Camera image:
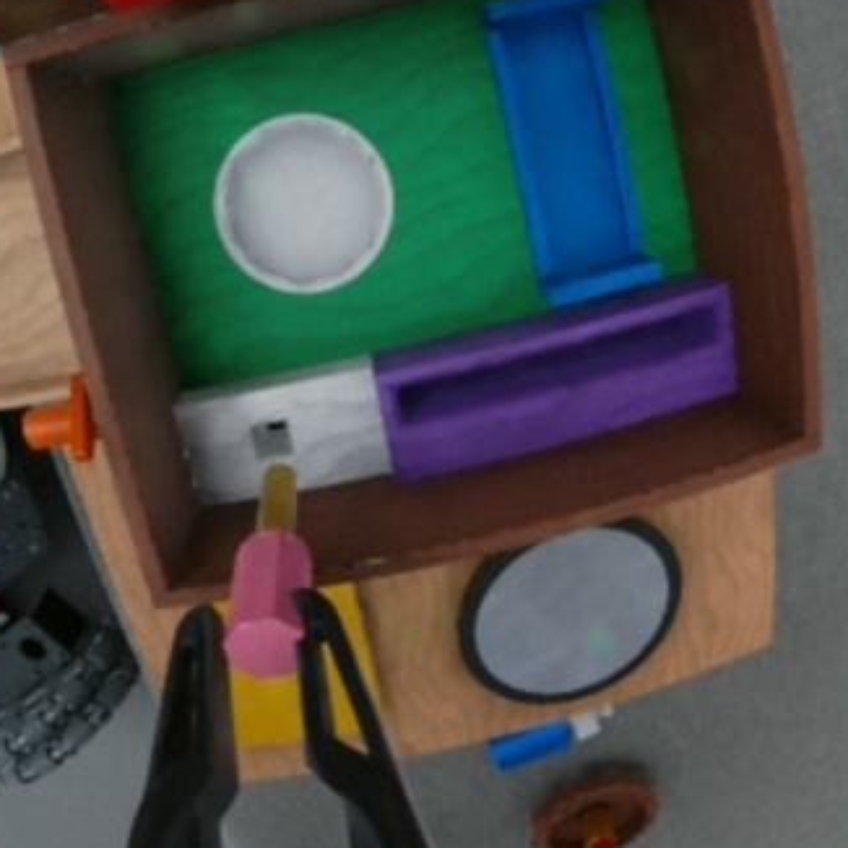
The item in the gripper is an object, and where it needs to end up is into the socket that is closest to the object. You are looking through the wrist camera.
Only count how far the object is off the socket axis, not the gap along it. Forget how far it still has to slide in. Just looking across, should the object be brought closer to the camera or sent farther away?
farther away

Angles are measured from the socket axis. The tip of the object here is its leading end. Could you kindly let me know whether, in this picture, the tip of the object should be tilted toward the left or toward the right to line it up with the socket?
The tip should be tilted toward the right.

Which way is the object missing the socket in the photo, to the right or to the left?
It's missing it to the right.

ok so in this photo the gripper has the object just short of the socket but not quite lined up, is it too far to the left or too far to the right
too far to the right

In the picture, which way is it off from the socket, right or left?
right

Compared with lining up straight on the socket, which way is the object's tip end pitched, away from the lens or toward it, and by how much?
Toward the lens, 5°

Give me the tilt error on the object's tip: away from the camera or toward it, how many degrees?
Toward the camera, 5°

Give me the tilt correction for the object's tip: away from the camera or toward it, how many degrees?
Away from the camera, 5°
